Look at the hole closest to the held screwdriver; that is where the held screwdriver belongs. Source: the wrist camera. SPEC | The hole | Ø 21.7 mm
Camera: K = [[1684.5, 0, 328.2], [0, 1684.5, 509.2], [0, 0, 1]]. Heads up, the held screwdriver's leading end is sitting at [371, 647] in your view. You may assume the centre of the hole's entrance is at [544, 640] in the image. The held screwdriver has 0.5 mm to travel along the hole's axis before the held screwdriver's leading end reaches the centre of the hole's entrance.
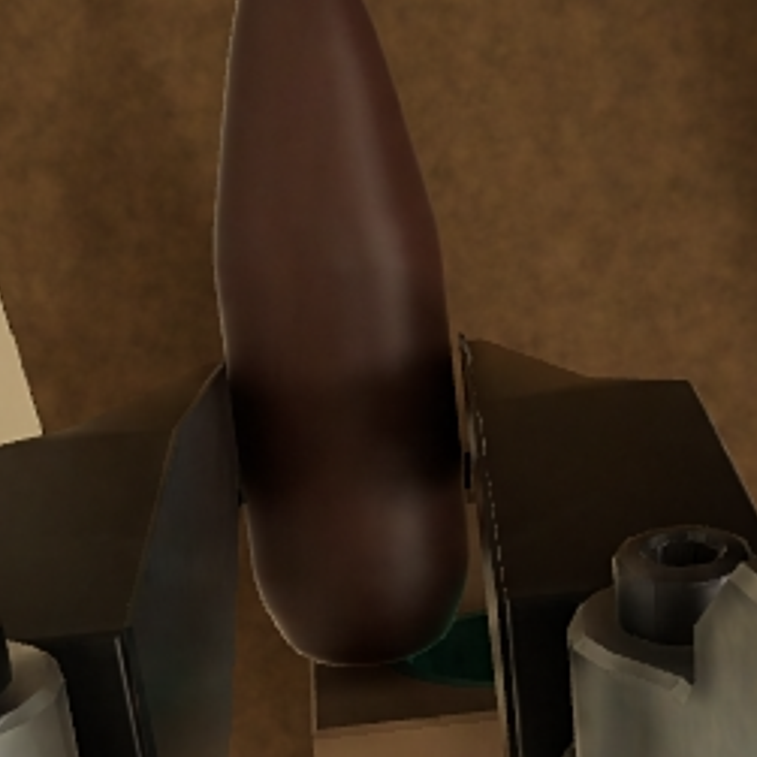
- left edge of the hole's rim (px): [404, 653]
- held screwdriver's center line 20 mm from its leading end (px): [343, 397]
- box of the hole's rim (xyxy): [404, 605, 688, 682]
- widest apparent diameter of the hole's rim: 285 px
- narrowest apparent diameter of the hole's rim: 74 px
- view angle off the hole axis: 75°
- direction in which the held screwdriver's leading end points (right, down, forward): [0.11, 0.97, 0.24]
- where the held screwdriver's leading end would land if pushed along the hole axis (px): [372, 652]
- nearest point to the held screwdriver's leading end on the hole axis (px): [544, 634]
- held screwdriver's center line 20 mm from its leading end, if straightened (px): [344, 394]
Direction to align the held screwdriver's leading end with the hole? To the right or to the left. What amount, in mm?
13.5 mm right
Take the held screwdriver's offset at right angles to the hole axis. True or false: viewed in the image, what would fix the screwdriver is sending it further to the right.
True
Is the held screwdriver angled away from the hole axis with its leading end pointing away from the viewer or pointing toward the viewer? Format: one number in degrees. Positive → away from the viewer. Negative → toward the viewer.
4
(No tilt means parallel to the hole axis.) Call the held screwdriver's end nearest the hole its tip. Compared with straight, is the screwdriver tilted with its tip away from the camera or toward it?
It's tilted with its tip away from the camera.
